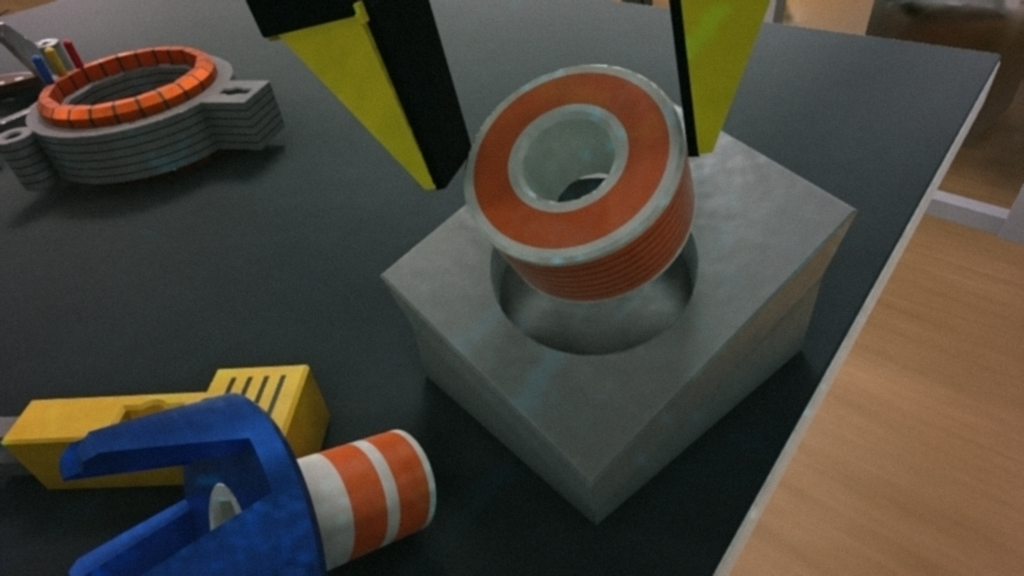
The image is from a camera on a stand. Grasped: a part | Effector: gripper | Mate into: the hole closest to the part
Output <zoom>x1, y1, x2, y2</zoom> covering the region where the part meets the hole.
<zoom>380, 70, 770, 460</zoom>
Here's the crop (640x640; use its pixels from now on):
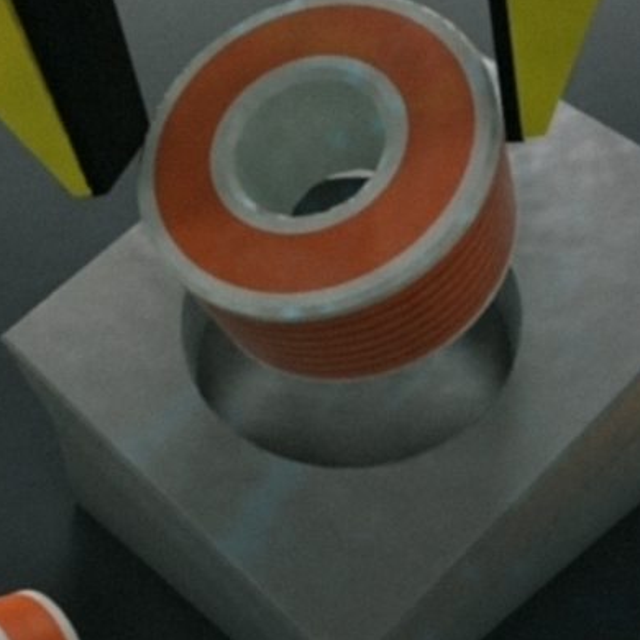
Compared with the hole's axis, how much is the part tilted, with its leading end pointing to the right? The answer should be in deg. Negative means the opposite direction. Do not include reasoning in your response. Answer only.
12
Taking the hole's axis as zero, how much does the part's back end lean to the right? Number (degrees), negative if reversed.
-12
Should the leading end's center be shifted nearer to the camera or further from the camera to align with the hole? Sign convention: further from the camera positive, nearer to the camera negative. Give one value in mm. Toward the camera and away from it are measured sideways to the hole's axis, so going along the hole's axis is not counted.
-7.0
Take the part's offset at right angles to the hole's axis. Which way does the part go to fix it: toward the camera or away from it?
Toward the camera, 7.0 mm.
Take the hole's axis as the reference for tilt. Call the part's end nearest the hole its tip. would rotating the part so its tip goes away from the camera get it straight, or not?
no
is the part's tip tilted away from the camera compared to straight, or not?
yes
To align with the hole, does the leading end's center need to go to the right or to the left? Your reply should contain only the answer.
left
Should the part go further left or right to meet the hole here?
left
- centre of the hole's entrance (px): [346, 311]
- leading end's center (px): [352, 233]
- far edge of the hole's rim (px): [337, 177]
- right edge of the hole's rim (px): [520, 297]
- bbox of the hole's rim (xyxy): [180, 177, 521, 467]
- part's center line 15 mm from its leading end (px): [324, 178]
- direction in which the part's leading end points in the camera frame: [0.35, 0.36, 0.87]
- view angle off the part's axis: 31 deg
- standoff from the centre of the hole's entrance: 8.9 mm
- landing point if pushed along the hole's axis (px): [354, 269]
